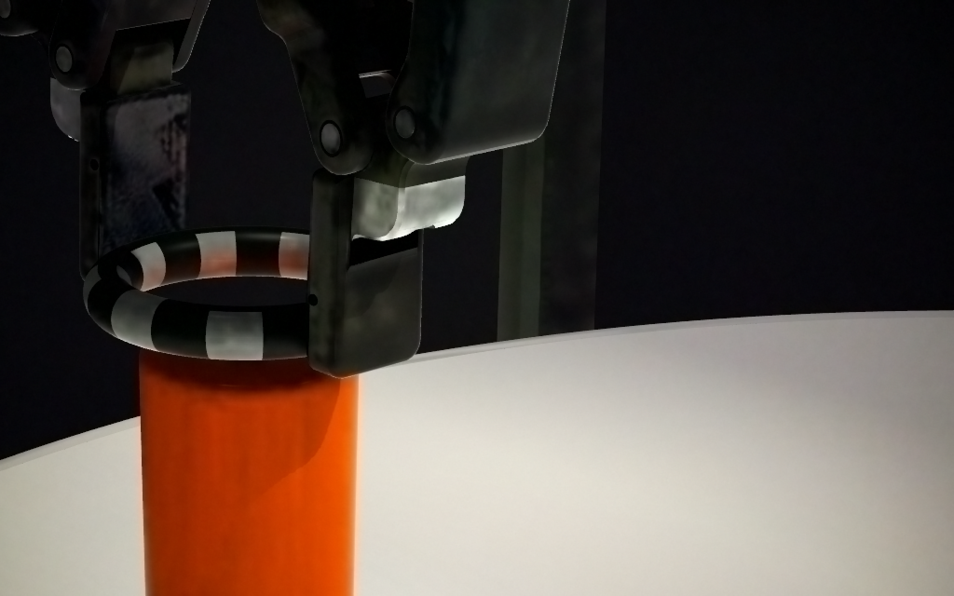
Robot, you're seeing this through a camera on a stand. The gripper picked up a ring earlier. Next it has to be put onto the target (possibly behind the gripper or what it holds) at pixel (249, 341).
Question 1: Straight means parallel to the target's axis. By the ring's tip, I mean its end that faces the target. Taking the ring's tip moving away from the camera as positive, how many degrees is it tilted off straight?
-4°
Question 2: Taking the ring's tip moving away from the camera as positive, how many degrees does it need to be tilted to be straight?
4°
